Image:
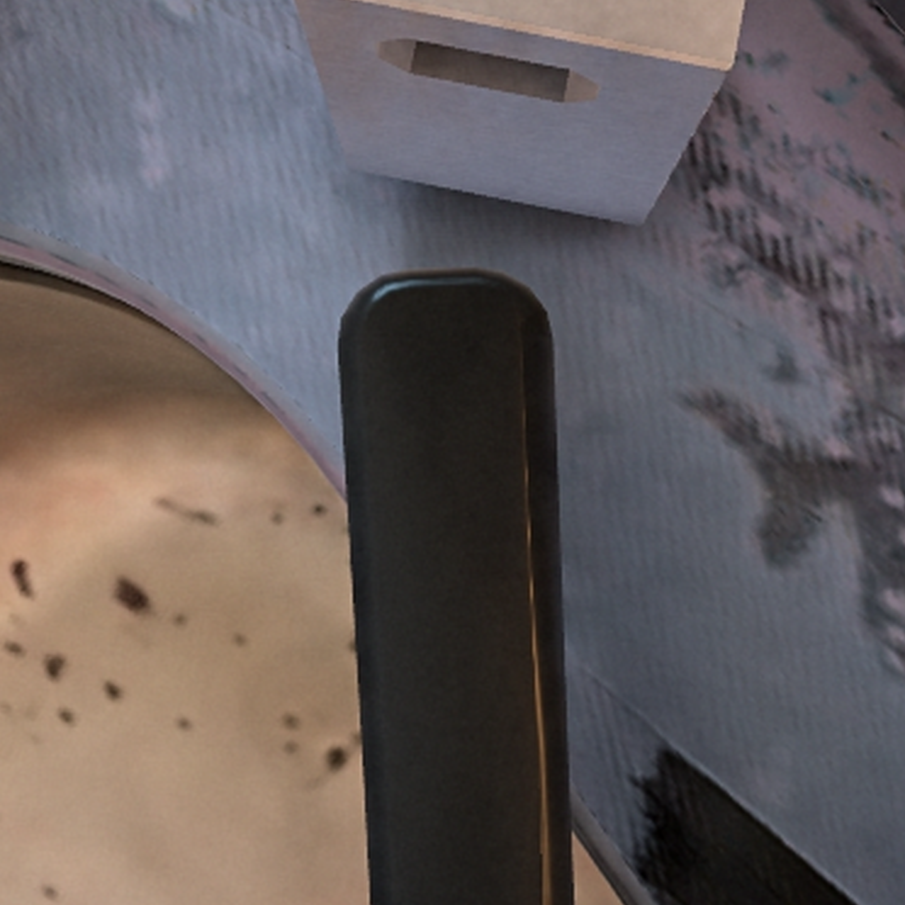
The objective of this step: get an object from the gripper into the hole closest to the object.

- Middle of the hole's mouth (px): (486, 71)
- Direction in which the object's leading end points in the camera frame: [-0.04, -0.97, 0.26]
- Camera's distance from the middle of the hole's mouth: 16.2 cm
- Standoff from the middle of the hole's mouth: 17.7 mm
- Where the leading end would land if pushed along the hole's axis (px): (481, 71)

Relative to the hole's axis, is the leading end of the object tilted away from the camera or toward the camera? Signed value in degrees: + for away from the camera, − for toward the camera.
4

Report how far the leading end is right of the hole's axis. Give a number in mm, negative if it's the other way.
-0.5
